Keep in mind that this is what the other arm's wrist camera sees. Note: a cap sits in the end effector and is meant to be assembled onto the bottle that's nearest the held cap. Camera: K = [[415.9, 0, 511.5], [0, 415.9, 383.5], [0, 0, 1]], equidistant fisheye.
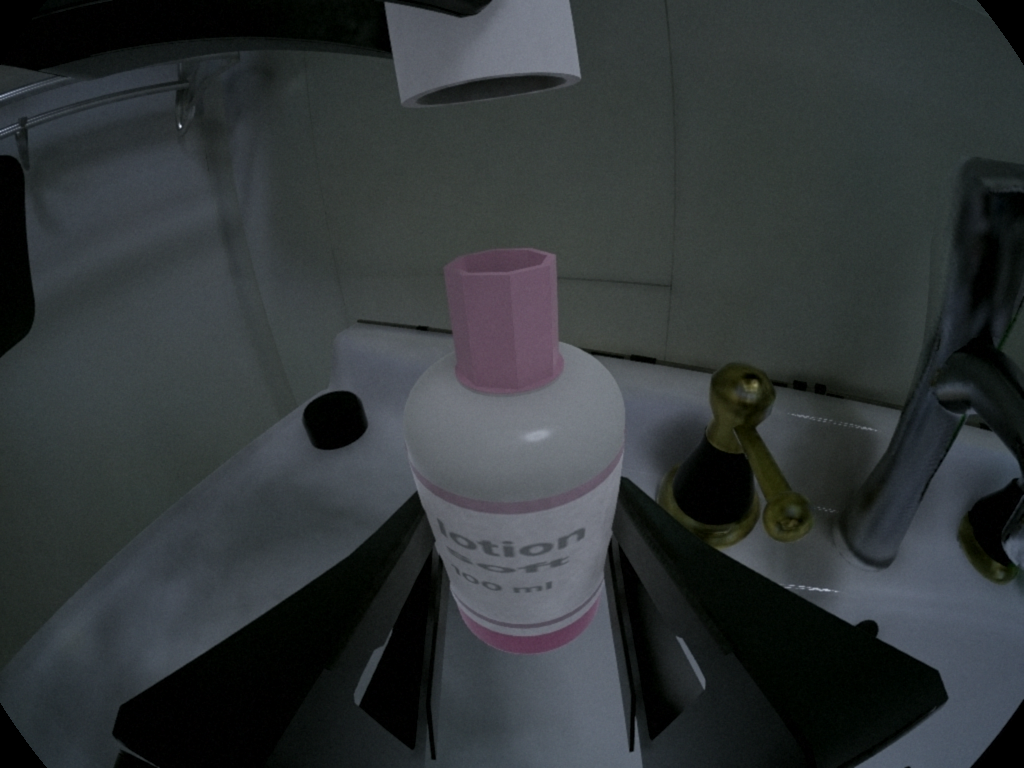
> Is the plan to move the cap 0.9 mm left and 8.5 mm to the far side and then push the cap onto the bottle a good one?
Not yet. Swing the cap's rear end 4° right and 2° to the far side, pivoting on its leading end. Then make that move, and slide it straight on.
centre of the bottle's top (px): (499, 259)
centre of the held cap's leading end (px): (491, 90)
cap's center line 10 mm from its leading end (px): (480, 23)
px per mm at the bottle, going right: 6.1
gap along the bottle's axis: 26.3 mm
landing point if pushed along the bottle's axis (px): (506, 273)
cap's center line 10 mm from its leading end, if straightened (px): (485, 23)
